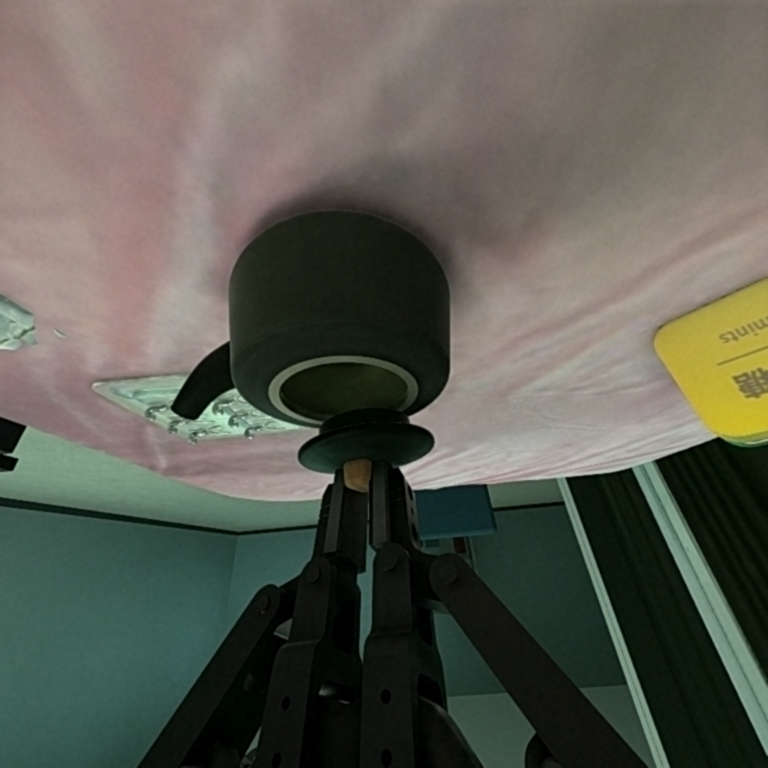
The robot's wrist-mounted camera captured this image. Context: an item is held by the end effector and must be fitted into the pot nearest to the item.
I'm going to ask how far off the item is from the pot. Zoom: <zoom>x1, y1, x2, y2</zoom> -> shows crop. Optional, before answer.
<zoom>160, 300, 460, 600</zoom>
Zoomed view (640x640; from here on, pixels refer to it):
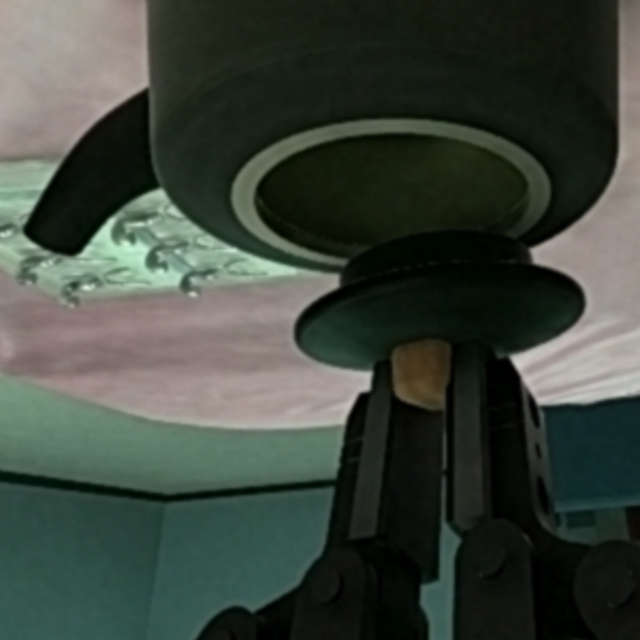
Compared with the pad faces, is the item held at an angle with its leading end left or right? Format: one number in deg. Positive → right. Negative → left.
+1
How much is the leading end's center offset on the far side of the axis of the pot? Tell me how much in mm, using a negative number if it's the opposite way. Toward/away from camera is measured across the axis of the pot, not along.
+24.6
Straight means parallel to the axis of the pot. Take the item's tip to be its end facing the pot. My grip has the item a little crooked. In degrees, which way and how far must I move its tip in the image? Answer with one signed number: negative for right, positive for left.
-3°
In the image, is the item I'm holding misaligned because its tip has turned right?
No
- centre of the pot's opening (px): (396, 209)
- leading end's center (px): (437, 272)
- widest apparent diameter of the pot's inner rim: 278 px
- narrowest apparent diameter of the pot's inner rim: 128 px
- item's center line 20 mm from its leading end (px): (447, 364)
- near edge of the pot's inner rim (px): (389, 132)
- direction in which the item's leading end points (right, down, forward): [-0.13, -0.86, 0.50]
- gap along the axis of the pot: 3.1 mm
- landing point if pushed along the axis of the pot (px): (436, 259)
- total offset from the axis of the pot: 25.8 mm
